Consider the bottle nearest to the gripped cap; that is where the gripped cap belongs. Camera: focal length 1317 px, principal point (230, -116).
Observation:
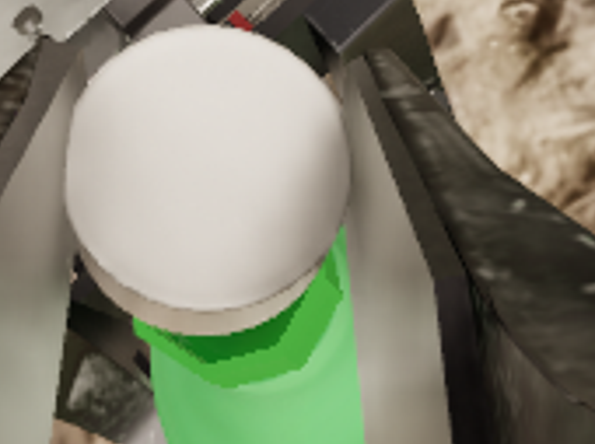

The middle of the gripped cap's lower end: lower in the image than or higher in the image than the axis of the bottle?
Higher
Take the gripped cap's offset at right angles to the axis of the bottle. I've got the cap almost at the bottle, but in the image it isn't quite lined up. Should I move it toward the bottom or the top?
bottom
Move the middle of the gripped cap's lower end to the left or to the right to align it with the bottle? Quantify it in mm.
0.1 mm right
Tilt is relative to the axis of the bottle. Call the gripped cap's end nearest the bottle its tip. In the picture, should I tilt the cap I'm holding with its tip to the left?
No
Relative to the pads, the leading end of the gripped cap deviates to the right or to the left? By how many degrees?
1° left
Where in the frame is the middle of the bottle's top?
(221, 265)
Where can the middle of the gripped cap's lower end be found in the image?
(203, 197)
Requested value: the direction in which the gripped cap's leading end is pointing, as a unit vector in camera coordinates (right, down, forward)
[-0.04, 0.47, 0.88]
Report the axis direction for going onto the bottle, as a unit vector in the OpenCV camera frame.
[0.23, 0.43, 0.87]
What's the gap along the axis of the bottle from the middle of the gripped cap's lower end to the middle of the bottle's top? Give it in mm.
8.1 mm
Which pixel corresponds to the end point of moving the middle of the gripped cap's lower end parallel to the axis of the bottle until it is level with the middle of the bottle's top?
(221, 213)
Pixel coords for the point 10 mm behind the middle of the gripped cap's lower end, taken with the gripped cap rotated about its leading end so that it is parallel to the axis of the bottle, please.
(180, 176)
